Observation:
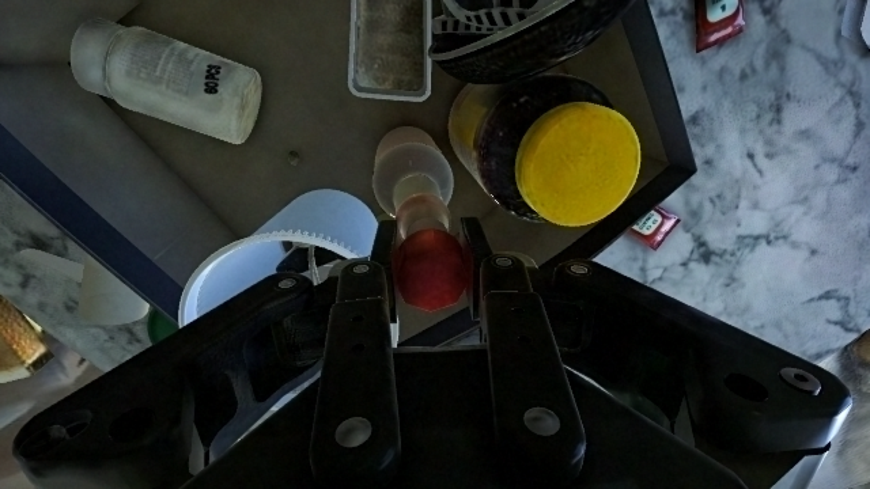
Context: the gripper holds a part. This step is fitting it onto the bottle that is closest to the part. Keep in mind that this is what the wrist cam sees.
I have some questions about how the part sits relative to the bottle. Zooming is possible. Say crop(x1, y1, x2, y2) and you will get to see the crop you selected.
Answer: crop(370, 170, 520, 320)
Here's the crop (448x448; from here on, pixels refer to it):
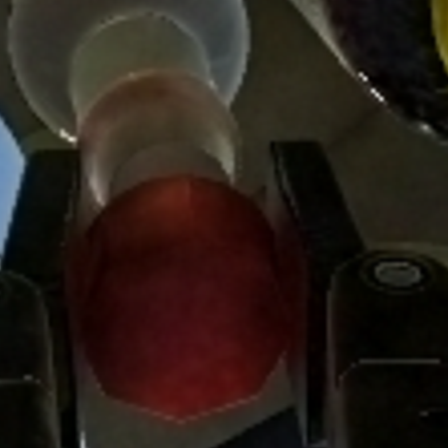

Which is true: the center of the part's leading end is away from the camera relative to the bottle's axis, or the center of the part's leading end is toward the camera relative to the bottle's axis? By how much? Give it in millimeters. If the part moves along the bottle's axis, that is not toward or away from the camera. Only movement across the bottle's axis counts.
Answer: Toward, 3 mm

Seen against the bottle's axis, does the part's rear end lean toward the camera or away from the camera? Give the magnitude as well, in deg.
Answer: Away, 6°

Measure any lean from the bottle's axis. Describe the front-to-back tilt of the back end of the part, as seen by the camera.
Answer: Leaning away from the camera
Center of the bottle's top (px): x=170, y=201
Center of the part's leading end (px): x=179, y=264
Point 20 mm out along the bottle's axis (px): x=185, y=261
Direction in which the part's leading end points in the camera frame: [-0.05, -0.51, 0.86]
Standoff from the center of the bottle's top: 26 mm
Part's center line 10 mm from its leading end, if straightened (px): x=188, y=301
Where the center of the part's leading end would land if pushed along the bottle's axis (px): x=161, y=187
